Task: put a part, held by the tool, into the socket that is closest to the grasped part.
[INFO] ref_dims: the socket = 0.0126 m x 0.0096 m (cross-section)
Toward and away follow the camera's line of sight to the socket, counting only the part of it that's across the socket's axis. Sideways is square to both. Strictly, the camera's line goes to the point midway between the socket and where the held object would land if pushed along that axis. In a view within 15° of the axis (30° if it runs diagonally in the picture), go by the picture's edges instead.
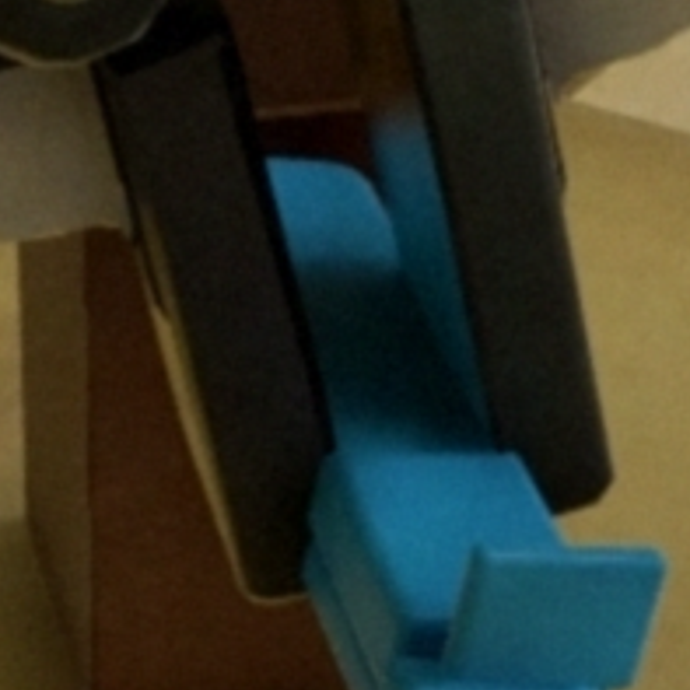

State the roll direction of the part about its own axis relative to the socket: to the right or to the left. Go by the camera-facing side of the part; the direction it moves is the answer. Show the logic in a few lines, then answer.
Across its leading end, its midline runs from [178, 208] to [345, 219]
Matched to the socket, that would run from [177, 222] to [346, 205]
So it's rolled about 10° to the right
Answer: Right
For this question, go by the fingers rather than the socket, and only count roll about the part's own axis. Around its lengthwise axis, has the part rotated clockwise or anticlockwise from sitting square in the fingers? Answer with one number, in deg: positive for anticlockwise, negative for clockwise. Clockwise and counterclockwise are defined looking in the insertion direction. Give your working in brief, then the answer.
Across its leading end, its midline runs from [178, 208] to [345, 219]
Square in the fingers, that would run from [179, 239] to [345, 188]
So it's rolled about 23° clockwise
Answer: -23
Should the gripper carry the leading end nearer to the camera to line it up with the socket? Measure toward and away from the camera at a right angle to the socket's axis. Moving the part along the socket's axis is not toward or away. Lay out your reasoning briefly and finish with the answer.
Leading end at [262, 214], socket at [308, 176]
Gap along the axis ≈ 7.3 mm
Pushed straight in, it lands at [236, 163]
Its miss has a component of 44.8 px nearer to the camera
Scale that way ≈ 12.61 px/mm
Offset = 44.8 / 12.61 = 3.6 mm
Answer: No
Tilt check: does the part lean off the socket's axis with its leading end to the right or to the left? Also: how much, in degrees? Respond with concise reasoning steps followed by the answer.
Leading end at [262, 214]
50 mm back along its center line: [478, 661]
If it were straight, that would be at [486, 662]
The difference has a component of 6.8 px to the left
At about 19.09 px/mm, that's 6.8 / 19.09 = 0.4 mm
Its tail end leans asin(0.4 / 50) = 0° that way
Answer: 0 degrees
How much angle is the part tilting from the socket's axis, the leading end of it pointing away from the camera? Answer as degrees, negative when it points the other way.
0
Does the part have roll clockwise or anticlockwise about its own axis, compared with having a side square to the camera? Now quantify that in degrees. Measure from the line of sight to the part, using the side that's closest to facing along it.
Clockwise, 33 degrees
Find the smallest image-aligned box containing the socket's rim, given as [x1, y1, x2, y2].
[218, 107, 399, 244]
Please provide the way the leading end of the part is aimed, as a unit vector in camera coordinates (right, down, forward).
[-0.22, -0.49, 0.85]
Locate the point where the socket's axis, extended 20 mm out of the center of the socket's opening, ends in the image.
[387, 322]
